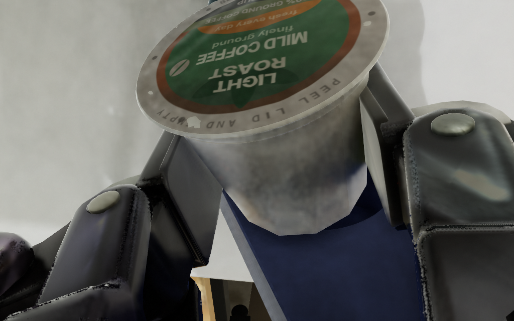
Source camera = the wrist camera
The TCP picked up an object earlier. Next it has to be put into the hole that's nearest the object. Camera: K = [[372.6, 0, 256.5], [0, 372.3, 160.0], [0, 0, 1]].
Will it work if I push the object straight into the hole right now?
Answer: Not yet. Swing the object's rear end 4 degrees right and 15 degrees farther from the camera, pivoting on its leading end. Move the object 7 mm right and 10 mm farther from the camera. Then guide it straight in.
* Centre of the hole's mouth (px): (323, 182)
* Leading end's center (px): (299, 179)
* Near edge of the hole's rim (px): (334, 229)
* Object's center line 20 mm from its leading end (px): (282, 130)
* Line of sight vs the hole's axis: 53 degrees
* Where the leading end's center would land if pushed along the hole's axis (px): (304, 205)
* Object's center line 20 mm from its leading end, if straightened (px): (286, 117)
